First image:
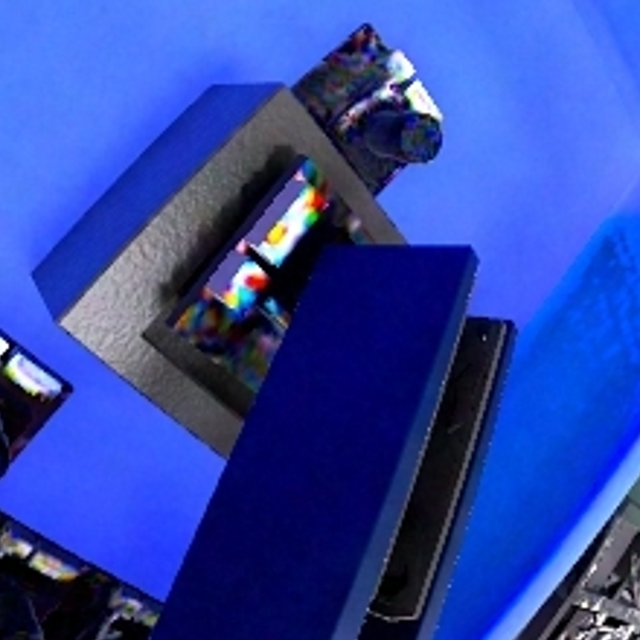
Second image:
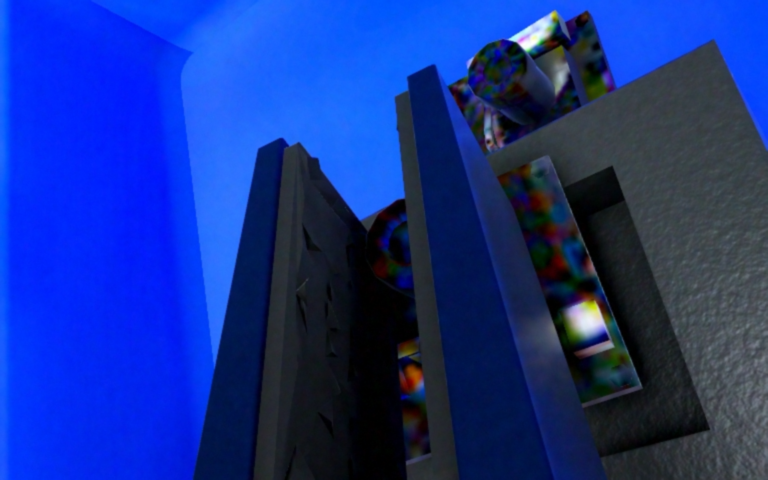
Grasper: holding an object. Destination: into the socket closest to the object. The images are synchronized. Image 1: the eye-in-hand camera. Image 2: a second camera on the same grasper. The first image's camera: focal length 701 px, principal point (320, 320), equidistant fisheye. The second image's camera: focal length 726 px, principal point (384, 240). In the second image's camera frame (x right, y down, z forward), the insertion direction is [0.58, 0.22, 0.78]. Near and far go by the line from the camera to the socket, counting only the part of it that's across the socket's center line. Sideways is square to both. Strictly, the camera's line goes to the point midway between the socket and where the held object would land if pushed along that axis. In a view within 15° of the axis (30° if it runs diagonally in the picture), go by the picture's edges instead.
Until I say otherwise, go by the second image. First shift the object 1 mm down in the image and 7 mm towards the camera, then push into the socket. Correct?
No. Swing the object's rear end 9 deg down in the image and 8 deg away from the camera, pivoting on its leading end. Turn it 3 deg clockwise, as seen from its rear end. Then make that move, and slide it straight in.
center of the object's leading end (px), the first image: (290, 293)
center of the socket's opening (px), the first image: (277, 320)
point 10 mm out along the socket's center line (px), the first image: (301, 335)
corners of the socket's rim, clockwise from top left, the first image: (283, 175), (395, 309), (273, 448), (137, 333)
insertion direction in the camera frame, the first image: [-0.49, -0.28, 0.83]
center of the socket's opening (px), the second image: (529, 333)
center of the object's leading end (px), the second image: (476, 311)
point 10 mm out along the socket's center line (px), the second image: (499, 325)
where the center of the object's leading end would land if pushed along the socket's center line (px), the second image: (492, 315)
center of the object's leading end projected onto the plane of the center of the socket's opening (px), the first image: (277, 286)
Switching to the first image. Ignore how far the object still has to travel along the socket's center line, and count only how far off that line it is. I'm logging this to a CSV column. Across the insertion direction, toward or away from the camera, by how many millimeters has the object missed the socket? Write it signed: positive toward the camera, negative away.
4
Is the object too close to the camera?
Yes.
